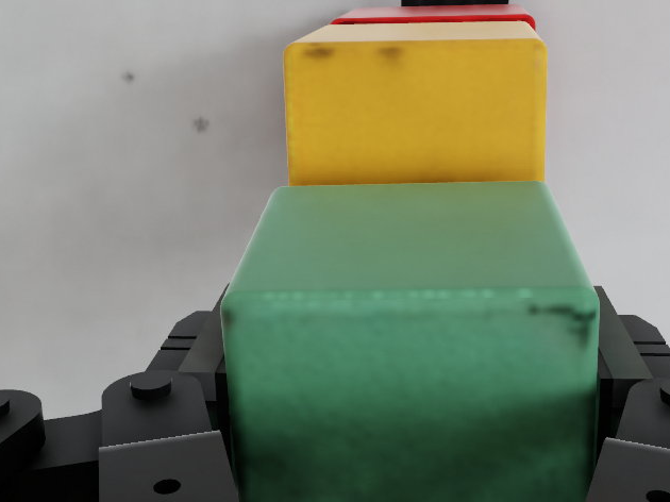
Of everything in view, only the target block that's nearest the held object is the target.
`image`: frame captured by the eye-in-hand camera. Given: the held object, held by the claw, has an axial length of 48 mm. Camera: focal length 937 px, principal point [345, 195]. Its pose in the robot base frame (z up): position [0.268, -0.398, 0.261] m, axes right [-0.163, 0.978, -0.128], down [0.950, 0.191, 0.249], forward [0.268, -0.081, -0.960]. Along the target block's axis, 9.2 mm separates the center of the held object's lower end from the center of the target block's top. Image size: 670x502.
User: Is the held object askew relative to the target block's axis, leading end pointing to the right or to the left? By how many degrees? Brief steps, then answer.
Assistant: Leading end at [412, 307]
30 mm back along its center line: [411, 393]
If it were straight, that would be at [399, 381]
The difference has a component of 14.0 px to the right
At about 6.82 px/mm, that's 14.0 / 6.82 = 2.1 mm
Its tail end leans asin(2.1 / 30) = 4° that way, so its leading end points to the left
Answer: left, 4 degrees
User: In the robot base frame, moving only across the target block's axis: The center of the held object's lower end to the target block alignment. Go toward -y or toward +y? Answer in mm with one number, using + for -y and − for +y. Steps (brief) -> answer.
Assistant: Move to the right ≈ -4.5 mm, along [0.01, 1.00, 0.00]
Move away from the viewer ≈ -21.9 mm, along [1.00, -0.01, 0.00]
y: -4.5 × 1.0 + -21.9 × -0.01 = -4.3 mm
Answer: 4.3
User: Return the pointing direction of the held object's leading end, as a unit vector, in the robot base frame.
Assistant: [-0.06, -0.07, -1.00]
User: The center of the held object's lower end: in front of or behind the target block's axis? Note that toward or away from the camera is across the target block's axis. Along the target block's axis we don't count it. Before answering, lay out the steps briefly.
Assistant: Leading end at [412, 307], target block at [413, 173]
Gap along the axis ≈ 9.2 mm
Pushed straight on, it lands at [415, 289]
Its miss has a component of 113.7 px away from the viewer
Scale that way ≈ 5.19 px/mm
Offset = 113.7 / 5.19 = 21.9 mm
Answer: behind
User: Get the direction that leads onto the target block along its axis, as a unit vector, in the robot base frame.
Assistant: [0.00, 0.00, -1.00]
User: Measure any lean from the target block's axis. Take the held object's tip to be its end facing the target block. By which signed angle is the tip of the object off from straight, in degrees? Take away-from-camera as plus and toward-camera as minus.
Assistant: -3°
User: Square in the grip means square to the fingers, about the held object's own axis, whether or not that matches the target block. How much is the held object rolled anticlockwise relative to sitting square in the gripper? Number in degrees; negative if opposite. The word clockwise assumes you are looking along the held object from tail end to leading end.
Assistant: 1
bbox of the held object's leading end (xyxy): [272, 177, 548, 423]
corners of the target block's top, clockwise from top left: [281, 45], [547, 41], [540, 296], [292, 291]
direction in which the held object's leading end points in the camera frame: [0.07, -0.31, 0.95]
